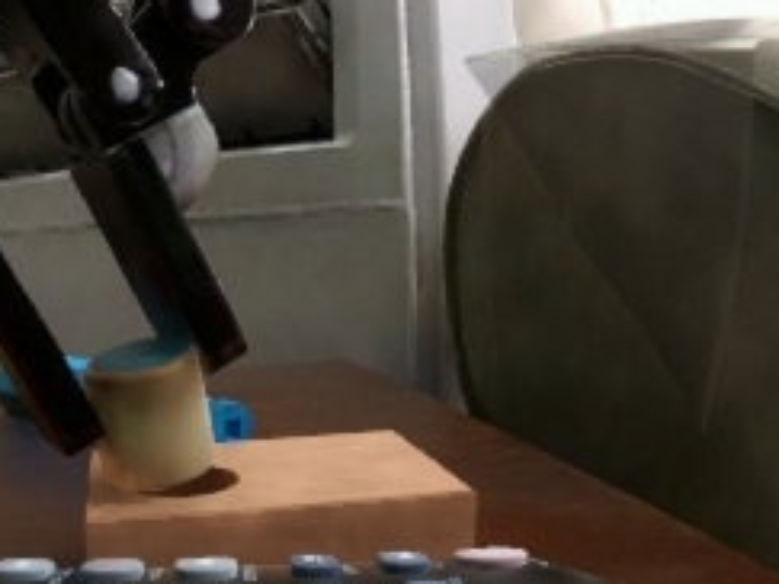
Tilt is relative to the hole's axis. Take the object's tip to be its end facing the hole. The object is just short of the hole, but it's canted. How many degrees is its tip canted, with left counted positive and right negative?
-8°

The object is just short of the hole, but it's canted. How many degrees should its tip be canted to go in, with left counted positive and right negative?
+8°

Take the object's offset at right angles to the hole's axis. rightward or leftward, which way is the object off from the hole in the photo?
leftward

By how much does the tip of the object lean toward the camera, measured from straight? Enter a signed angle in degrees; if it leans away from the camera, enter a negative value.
-9°

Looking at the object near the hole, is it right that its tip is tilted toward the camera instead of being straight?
No
